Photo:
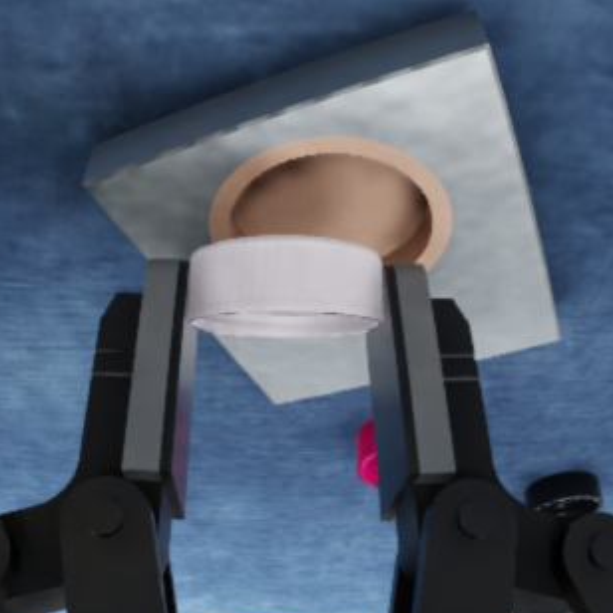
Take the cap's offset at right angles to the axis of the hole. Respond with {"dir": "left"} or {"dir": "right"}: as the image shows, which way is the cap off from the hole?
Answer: {"dir": "left"}
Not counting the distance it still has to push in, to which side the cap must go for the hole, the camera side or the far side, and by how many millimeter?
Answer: To the far side, 3.3 mm.
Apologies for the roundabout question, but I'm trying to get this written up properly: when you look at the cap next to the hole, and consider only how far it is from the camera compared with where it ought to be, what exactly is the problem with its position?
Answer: It's too close to the camera
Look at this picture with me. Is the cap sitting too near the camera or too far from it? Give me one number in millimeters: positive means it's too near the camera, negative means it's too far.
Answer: +3.3 mm
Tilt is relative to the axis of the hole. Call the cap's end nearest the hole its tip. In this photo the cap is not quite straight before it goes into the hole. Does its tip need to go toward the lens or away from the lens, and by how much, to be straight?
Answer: Away from the lens, 29°
